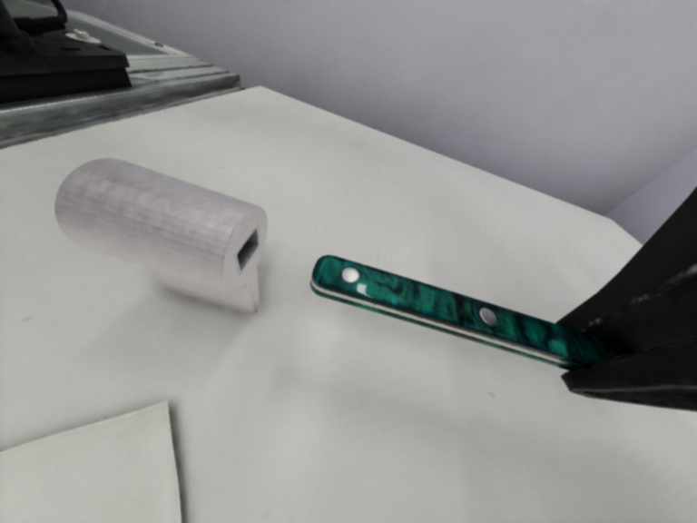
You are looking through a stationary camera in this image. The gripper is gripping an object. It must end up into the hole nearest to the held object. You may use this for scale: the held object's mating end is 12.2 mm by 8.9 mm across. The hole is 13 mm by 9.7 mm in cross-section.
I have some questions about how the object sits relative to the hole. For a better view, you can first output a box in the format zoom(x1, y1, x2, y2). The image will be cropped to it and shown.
zoom(160, 40, 490, 370)
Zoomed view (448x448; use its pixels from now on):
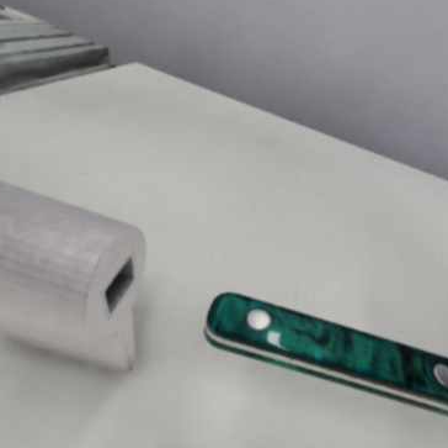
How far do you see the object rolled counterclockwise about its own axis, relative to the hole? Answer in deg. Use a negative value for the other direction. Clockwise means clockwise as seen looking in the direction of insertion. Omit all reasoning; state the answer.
1
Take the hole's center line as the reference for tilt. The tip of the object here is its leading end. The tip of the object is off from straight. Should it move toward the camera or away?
toward
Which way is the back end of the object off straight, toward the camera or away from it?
Toward the camera, by 2°.
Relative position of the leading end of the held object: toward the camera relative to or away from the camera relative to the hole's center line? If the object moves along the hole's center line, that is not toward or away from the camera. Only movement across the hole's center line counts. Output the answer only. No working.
toward
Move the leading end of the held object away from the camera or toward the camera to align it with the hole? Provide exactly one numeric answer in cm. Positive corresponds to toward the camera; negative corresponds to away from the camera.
-0.5
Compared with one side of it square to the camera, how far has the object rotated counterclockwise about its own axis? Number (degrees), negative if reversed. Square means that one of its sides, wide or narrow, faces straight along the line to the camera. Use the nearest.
-34
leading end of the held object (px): [207, 314]
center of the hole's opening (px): [120, 284]
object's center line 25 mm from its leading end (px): [305, 344]
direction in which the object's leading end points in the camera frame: [-0.95, -0.29, -0.04]
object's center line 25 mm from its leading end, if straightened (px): [304, 345]
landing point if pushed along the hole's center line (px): [112, 284]
